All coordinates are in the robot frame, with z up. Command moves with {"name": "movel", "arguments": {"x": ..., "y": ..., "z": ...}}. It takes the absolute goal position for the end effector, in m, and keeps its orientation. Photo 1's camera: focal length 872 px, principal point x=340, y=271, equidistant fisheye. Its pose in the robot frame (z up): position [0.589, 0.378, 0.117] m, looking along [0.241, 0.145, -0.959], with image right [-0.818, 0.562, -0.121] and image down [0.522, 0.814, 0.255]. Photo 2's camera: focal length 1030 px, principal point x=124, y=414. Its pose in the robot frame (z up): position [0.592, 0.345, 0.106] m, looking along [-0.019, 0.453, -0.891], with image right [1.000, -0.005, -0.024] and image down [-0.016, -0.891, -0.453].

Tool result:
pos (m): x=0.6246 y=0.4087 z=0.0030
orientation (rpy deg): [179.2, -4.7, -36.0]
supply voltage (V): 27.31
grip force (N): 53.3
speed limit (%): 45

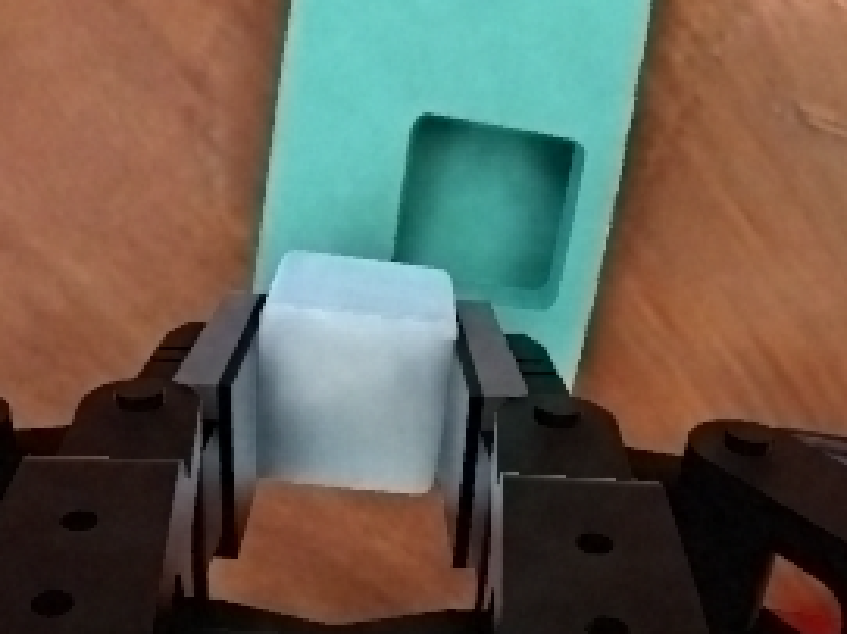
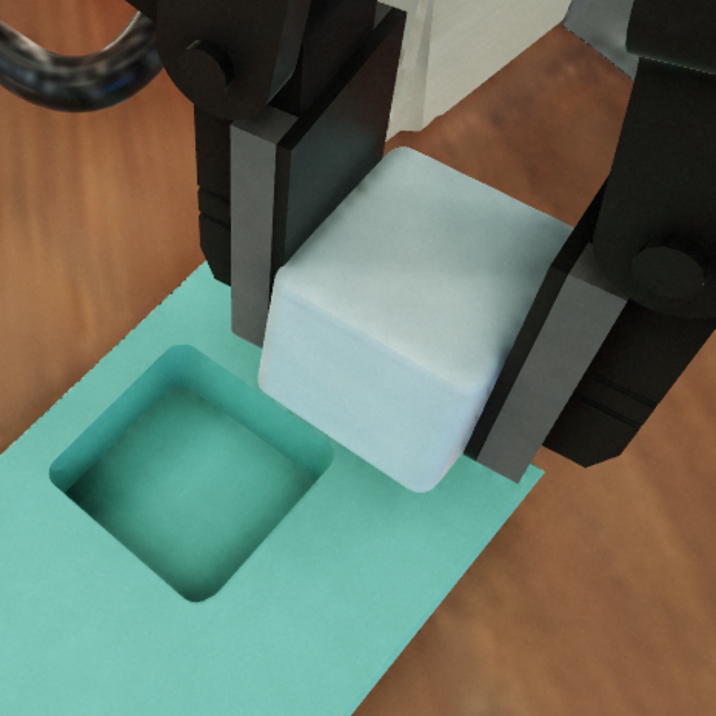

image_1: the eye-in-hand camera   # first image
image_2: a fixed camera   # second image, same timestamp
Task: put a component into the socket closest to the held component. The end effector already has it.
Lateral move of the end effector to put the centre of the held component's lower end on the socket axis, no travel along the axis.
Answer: {"name": "movel", "arguments": {"x": 0.6003, "y": 0.4074, "z": 0.0030}}
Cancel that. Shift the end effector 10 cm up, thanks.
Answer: {"name": "movel", "arguments": {"x": 0.6246, "y": 0.4087, "z": 0.1030}}
